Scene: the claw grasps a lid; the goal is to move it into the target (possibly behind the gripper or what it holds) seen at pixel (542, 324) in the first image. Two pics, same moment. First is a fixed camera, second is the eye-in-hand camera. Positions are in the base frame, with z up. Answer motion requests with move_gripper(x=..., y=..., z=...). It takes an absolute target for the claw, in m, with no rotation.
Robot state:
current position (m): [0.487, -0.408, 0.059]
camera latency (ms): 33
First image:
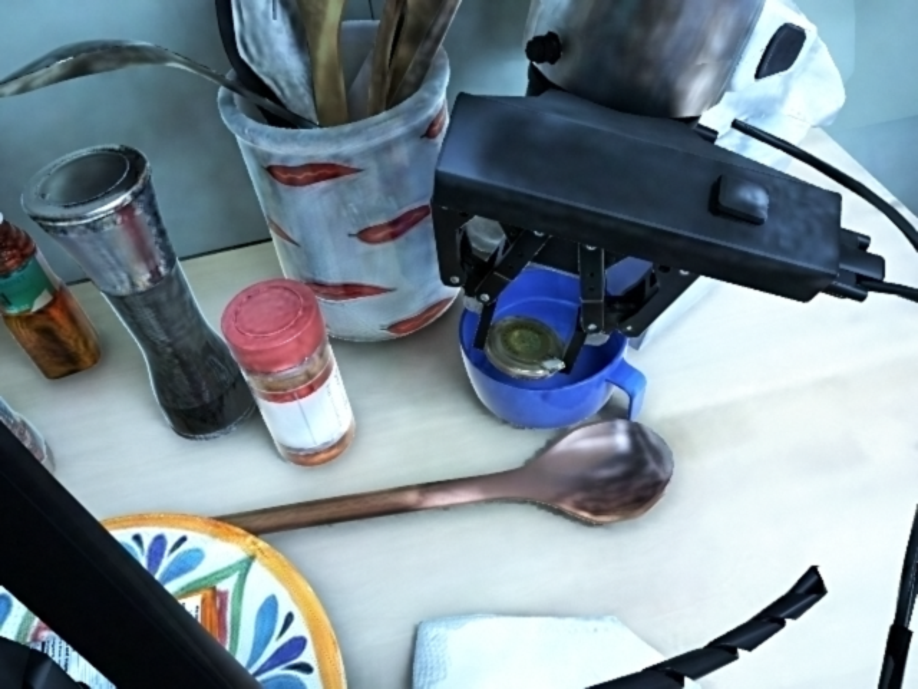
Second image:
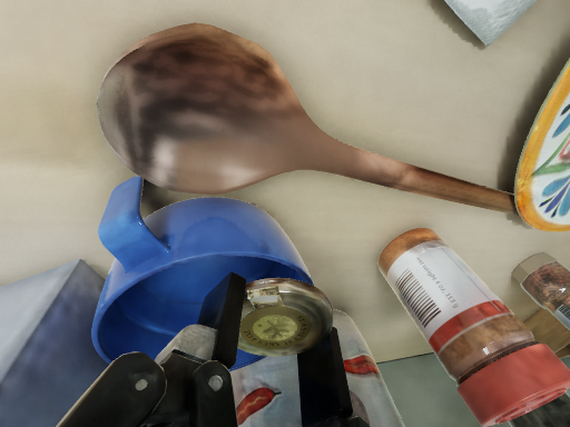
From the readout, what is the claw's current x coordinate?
0.487

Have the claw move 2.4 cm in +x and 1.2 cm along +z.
move_gripper(x=0.511, y=-0.408, z=0.071)
